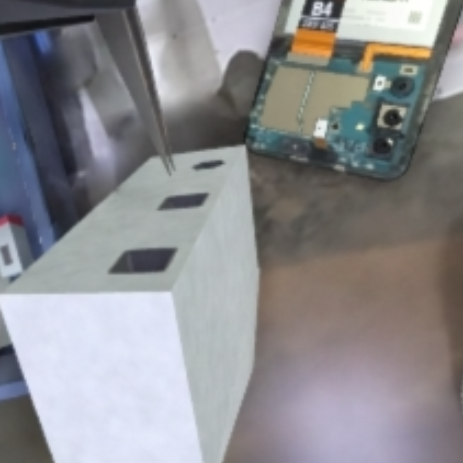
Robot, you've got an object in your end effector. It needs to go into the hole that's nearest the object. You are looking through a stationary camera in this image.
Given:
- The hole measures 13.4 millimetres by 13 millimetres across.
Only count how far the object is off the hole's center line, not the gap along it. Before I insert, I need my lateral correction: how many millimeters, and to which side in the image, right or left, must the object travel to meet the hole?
2 mm, right
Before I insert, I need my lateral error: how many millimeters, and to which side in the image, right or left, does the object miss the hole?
2 mm, left
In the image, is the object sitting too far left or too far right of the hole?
Left
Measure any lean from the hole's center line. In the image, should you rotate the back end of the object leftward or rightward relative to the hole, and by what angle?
Rightward, 9°
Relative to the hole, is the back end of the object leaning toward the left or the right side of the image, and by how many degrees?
Toward the left side, 9 degrees
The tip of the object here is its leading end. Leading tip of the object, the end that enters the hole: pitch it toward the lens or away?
Toward the lens
